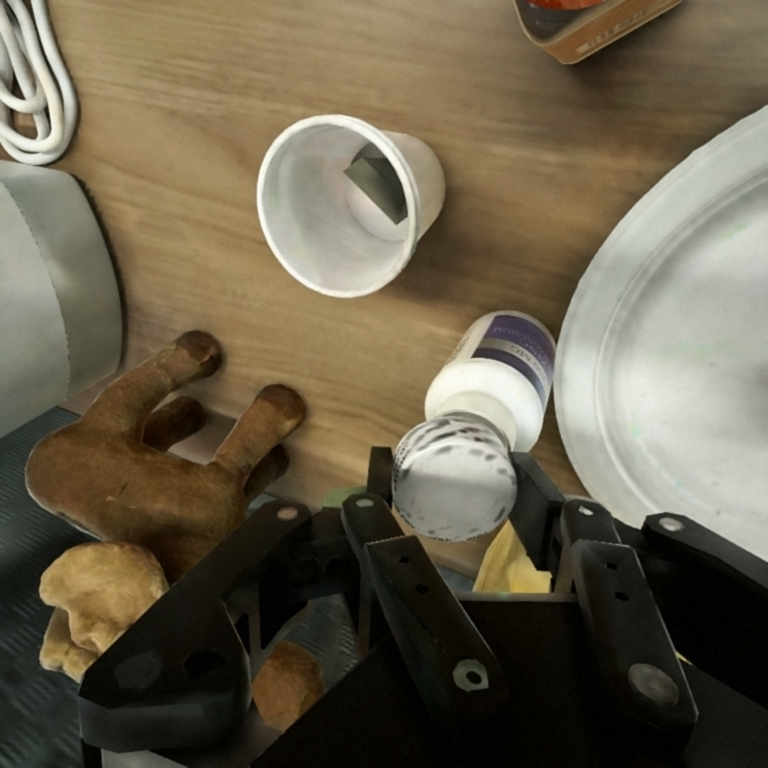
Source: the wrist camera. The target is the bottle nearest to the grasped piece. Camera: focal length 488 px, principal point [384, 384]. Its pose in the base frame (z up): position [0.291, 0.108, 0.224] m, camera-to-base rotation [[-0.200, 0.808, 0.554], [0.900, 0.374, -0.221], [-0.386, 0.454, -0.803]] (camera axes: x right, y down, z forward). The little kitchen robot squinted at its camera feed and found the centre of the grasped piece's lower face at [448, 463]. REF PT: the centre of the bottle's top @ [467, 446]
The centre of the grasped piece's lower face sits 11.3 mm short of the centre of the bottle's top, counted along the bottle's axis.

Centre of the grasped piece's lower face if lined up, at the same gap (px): [458, 464]
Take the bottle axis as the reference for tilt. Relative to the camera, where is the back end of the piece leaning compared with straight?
Toward the camera
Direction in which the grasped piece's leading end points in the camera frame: [0.00, -0.40, 0.92]
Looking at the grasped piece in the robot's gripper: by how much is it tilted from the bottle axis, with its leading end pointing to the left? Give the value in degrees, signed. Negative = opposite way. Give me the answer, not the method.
20.1
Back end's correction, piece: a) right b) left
b
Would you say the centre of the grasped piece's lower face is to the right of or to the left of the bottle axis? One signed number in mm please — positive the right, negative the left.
-3
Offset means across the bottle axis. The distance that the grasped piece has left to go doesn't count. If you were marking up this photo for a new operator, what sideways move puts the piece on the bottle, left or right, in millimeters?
Right, 3 mm
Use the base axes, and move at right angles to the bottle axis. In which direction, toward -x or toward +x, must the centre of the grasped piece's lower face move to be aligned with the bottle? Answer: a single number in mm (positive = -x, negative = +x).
1
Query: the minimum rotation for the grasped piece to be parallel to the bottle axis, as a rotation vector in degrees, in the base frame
[21, 11, 0]
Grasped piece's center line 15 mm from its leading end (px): [454, 490]
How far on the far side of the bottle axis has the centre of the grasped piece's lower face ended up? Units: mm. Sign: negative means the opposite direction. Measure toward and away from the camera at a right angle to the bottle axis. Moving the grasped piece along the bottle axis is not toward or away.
2
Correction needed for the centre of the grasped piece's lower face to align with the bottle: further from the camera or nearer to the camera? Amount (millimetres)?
Nearer, 2 mm
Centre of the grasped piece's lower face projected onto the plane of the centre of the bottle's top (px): [457, 445]
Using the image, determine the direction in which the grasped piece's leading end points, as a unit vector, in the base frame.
[0.18, -0.35, -0.92]
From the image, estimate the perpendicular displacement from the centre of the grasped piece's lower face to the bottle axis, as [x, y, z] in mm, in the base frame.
[-1.4, 3.3, 0.0]
